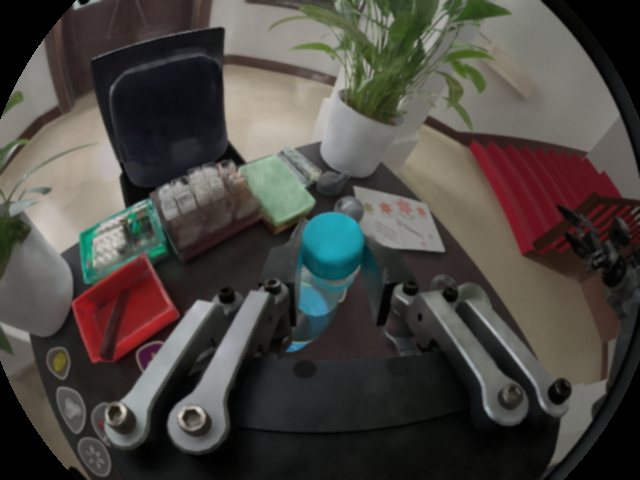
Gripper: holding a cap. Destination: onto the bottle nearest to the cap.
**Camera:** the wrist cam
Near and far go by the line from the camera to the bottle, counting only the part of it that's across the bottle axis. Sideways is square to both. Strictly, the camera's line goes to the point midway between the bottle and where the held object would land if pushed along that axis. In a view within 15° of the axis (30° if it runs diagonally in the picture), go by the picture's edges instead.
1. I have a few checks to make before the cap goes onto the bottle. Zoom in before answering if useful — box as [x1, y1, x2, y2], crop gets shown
[260, 180, 390, 310]
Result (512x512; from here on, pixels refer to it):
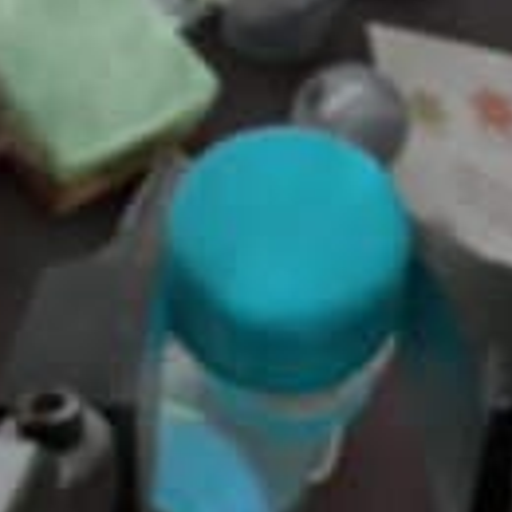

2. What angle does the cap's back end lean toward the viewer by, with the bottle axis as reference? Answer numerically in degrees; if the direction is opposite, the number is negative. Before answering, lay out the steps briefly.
Bottom at (281, 287)
10 mm back along its center line: (286, 249)
If it were straight, that would be at (306, 250)
The difference has a component of 9.2 px toward the viewer
At about 6.37 px/mm, that's 9.2 / 6.37 = 1.4 mm
Its back end leans asin(1.4 / 10) = 8° that way, so its bottom points away from the viewer
Answer: +8

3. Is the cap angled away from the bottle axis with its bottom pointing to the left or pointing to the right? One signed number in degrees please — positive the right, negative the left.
+12

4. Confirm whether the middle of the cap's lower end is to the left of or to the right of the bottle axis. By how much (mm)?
6.4 mm left

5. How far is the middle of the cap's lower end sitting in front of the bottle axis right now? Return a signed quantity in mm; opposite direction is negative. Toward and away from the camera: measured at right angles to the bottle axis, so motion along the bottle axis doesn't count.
+7.1

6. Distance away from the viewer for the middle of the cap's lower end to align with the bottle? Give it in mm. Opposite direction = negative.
+7.1

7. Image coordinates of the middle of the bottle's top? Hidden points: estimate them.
(323, 307)

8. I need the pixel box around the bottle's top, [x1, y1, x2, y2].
[245, 236, 397, 383]

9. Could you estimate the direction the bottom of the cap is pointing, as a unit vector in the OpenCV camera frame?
[-0.02, 0.52, 0.85]

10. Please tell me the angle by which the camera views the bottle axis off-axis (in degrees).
35

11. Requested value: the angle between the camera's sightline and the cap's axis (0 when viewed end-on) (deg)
29

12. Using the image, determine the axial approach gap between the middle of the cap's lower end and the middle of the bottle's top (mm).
8.3

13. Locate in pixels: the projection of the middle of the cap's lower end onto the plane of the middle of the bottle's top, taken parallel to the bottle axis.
(263, 314)

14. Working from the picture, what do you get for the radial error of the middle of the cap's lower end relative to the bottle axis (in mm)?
9.6
